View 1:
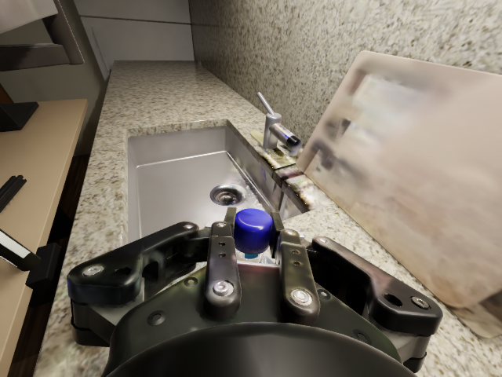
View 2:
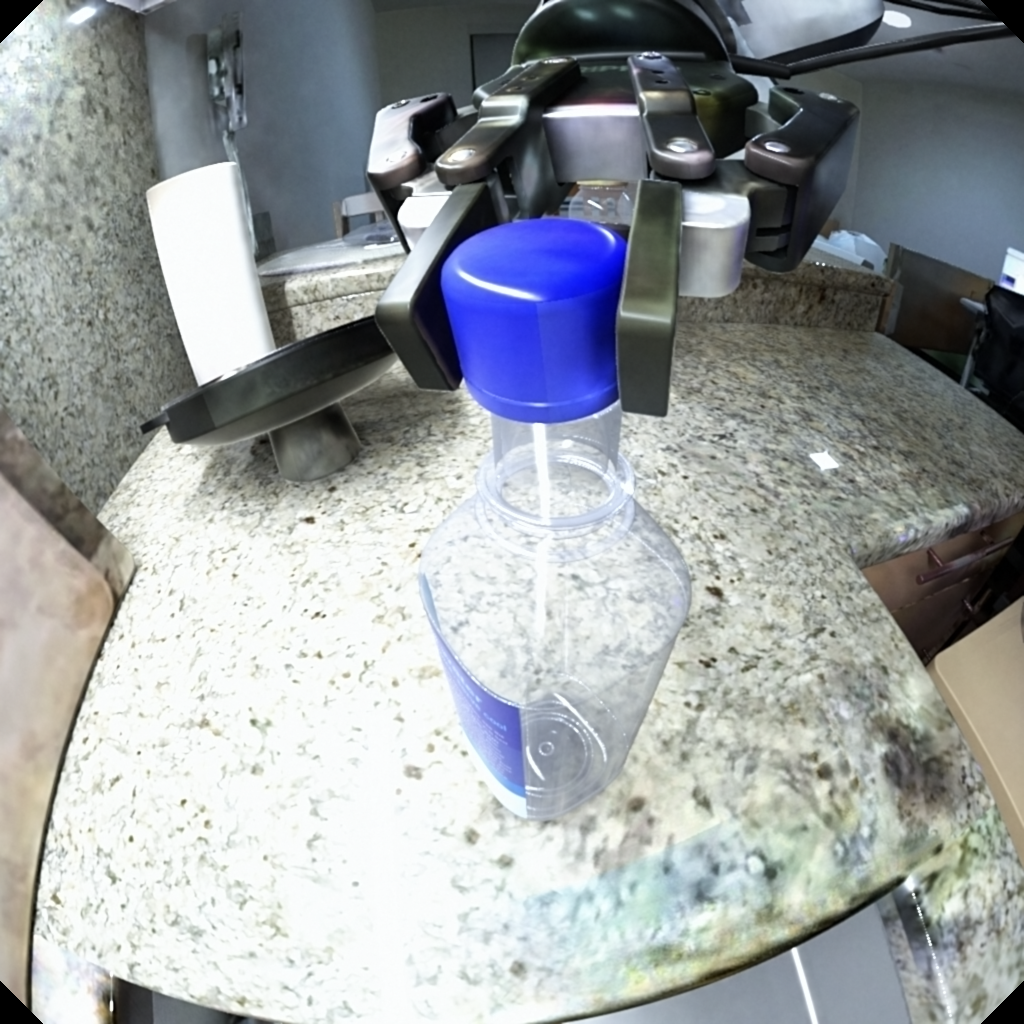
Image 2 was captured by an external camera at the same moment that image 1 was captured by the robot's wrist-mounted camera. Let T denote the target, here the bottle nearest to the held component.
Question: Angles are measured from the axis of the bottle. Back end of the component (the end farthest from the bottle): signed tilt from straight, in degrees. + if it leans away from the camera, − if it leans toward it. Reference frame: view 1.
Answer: 16°
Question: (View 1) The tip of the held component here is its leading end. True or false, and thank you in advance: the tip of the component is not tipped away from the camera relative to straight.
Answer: True
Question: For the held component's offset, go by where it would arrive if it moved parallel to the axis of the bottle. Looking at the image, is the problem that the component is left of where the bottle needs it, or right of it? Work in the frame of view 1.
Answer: It's right of it.
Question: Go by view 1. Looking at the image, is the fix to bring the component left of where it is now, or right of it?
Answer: The fix is to bring it left.
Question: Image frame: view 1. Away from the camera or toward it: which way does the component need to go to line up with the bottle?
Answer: toward
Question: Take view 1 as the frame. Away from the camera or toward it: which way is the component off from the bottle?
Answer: away
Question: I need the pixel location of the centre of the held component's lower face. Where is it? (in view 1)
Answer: [251, 240]
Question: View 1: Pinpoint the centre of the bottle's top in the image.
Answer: [249, 246]
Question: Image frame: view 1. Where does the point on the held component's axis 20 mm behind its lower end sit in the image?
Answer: [253, 220]
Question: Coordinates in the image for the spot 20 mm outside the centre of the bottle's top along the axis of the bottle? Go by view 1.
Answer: [251, 232]
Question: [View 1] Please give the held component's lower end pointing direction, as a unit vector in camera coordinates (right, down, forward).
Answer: [-0.09, 0.90, 0.43]
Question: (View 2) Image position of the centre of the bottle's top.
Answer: [556, 391]
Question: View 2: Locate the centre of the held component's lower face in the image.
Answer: [549, 364]
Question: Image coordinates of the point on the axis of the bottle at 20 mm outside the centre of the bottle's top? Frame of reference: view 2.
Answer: [556, 287]
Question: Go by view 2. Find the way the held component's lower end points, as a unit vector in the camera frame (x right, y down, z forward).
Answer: [0.14, 0.57, 0.81]
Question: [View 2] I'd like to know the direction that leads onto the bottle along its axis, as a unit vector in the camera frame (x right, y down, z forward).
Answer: [0.04, 0.76, 0.65]
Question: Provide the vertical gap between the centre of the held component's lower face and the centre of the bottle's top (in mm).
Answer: 6.0 mm
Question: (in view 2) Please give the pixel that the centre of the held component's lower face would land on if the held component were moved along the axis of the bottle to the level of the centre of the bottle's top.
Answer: [549, 394]
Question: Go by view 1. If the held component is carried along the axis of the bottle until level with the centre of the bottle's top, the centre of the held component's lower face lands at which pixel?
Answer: [250, 245]
